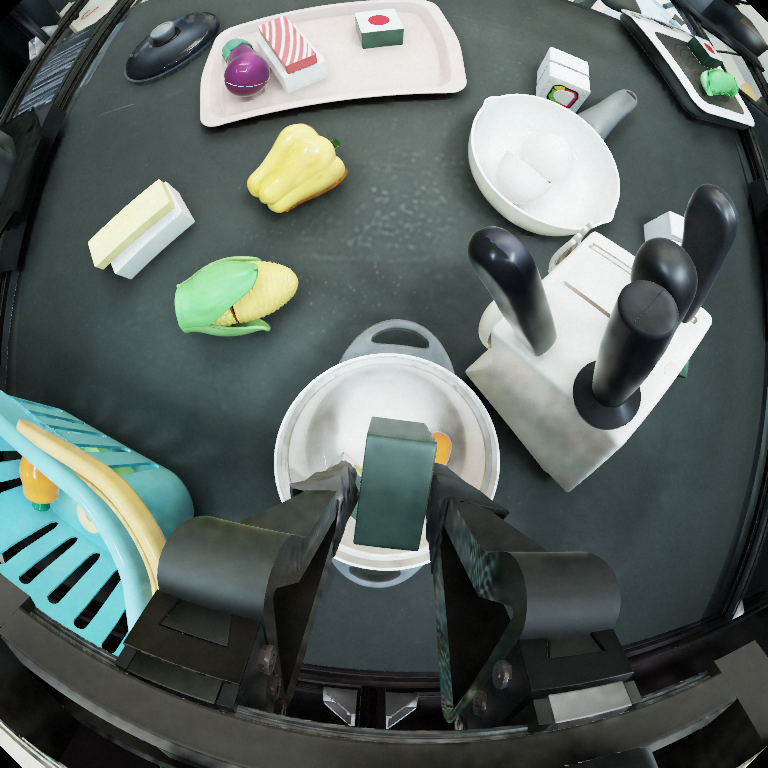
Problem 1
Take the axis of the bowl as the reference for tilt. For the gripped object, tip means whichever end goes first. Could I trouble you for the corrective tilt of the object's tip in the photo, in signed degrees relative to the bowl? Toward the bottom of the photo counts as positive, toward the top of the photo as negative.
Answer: +2°
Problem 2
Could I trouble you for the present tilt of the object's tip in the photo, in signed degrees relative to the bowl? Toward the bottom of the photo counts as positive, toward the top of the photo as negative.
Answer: -2°
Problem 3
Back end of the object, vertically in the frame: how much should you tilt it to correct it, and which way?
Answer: 2°, up
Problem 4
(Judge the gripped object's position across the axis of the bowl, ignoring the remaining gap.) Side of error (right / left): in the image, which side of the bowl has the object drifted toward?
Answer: Right
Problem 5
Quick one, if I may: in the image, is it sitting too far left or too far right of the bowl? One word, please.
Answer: right
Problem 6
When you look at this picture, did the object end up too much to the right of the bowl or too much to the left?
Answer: right
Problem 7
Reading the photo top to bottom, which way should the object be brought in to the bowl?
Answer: Toward the bottom
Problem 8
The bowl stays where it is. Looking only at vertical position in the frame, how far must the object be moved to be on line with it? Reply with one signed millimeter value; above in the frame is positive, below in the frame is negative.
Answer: -13 mm
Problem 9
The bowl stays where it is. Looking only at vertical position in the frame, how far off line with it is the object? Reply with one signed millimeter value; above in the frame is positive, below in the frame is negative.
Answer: +13 mm
